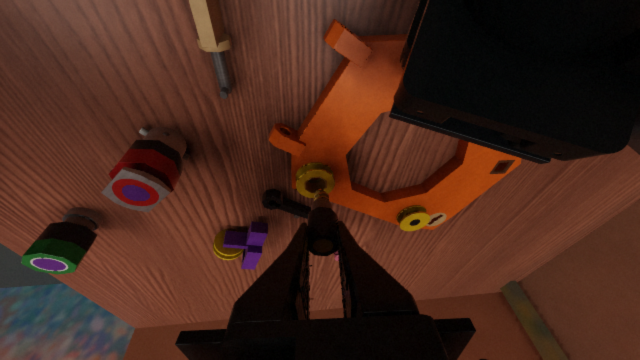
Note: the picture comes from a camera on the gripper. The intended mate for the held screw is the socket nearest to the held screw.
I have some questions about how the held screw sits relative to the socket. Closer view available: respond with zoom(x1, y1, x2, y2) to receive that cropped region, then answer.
zoom(260, 160, 360, 260)
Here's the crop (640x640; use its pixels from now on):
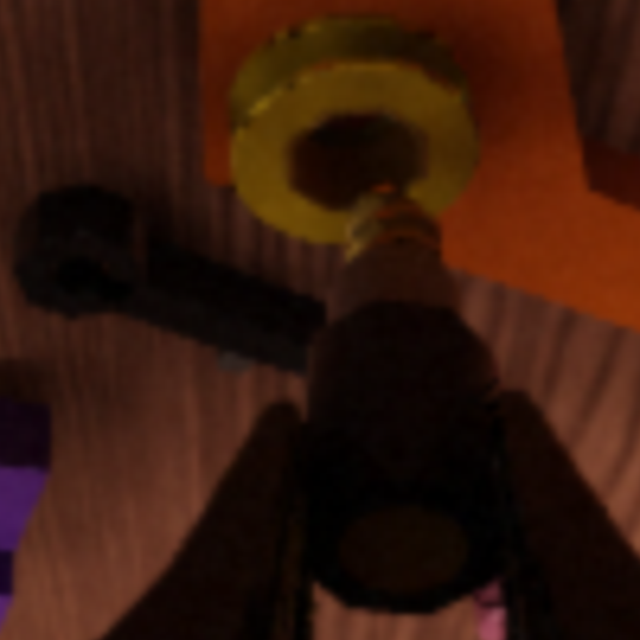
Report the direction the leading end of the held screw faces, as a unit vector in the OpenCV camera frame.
[-0.02, -0.58, 0.82]
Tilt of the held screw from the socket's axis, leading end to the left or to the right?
Right
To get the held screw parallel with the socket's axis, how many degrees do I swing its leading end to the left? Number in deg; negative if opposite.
5
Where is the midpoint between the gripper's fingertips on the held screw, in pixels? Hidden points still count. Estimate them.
[399, 437]
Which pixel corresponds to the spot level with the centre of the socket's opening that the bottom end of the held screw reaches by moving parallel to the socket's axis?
[381, 147]
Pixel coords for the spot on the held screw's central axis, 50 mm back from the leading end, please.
[402, 522]
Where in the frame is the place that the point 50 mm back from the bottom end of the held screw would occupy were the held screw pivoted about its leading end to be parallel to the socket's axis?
[447, 563]
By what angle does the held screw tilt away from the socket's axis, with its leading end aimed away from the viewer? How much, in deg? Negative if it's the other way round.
9
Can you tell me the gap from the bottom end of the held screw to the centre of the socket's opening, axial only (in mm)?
12.7 mm
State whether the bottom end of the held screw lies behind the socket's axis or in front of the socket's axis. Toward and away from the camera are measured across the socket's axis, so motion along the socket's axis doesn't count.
In front
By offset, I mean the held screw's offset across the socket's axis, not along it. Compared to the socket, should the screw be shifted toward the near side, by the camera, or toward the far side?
Toward the far side, 2.3 mm.
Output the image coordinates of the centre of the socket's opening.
[357, 163]
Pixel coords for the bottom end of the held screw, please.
[392, 215]
